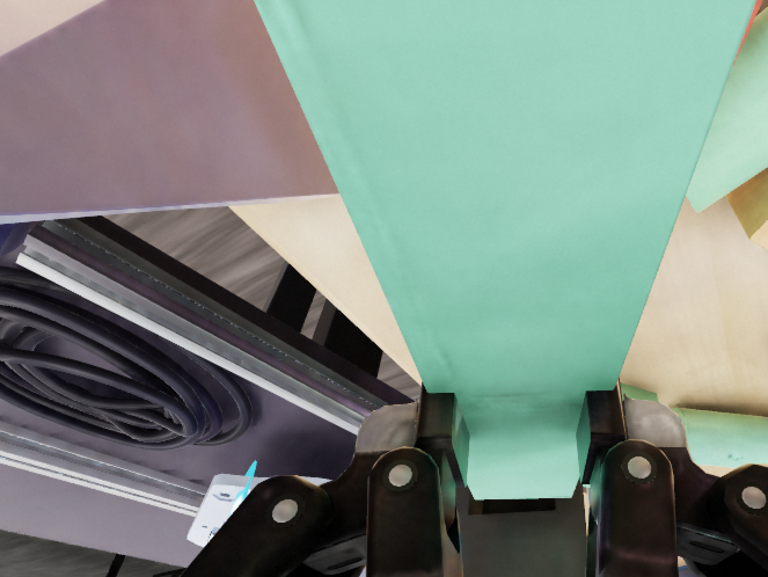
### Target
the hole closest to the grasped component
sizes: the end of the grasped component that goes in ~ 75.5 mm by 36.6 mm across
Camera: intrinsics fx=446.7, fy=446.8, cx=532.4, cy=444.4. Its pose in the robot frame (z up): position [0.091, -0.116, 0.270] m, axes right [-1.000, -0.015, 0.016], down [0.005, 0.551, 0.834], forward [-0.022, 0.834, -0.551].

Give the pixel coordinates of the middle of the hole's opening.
[512, 438]

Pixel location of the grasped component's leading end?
[522, 408]

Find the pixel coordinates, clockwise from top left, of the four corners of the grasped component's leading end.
[479, 330], [563, 329], [572, 498], [474, 500]

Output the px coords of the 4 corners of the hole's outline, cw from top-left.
[478, 380], [549, 374], [555, 510], [467, 515]

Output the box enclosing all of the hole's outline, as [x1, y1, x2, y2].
[467, 374, 555, 515]

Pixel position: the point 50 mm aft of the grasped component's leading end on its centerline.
[520, 335]

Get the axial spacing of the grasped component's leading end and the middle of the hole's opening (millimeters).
30.6 mm

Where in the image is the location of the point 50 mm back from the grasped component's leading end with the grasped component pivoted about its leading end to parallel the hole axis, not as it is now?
[503, 309]

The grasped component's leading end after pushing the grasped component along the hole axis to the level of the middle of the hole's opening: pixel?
[530, 449]

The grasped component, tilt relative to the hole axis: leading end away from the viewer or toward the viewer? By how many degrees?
away, 13°

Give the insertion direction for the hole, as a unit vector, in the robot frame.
[-0.12, 0.99, 0.00]

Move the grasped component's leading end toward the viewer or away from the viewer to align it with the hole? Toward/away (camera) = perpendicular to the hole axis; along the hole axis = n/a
away

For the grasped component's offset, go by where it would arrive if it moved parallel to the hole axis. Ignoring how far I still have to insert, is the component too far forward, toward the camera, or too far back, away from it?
It's too far forward.

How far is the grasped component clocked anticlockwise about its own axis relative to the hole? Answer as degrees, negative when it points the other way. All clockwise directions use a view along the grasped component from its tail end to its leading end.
0

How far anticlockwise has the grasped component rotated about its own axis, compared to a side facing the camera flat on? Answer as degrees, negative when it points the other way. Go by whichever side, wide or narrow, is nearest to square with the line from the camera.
-1

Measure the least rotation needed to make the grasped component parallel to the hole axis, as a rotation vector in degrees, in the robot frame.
[12, 1, 6]

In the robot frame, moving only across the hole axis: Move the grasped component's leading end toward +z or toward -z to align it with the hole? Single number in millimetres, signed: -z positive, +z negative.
6.9

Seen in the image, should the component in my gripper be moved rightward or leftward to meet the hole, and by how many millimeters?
Leftward, 7.0 mm

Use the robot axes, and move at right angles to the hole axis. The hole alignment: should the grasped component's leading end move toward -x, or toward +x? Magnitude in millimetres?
+x, 8.2 mm

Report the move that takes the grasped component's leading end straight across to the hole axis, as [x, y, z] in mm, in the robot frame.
[8.2, 1.0, -6.9]
